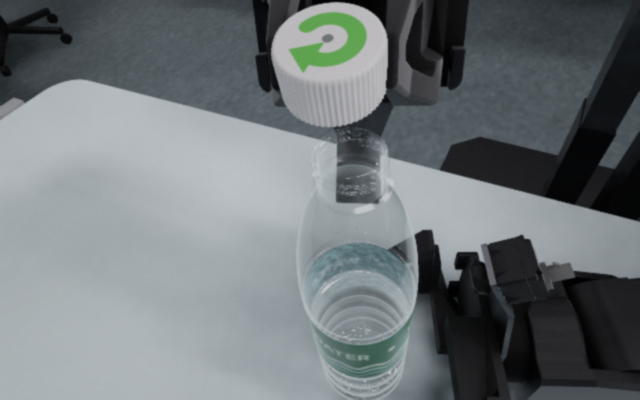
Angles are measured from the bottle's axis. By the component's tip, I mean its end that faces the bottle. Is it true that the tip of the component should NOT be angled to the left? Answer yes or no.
no
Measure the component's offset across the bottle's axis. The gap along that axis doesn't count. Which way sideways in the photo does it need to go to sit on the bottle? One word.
right
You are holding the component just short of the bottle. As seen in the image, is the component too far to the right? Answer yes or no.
No
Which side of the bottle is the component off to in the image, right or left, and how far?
Left, 3.4 mm
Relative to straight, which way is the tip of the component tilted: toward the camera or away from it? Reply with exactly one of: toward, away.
away
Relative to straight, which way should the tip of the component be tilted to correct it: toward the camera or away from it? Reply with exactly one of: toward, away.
toward
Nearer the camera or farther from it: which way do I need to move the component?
Farther from it.
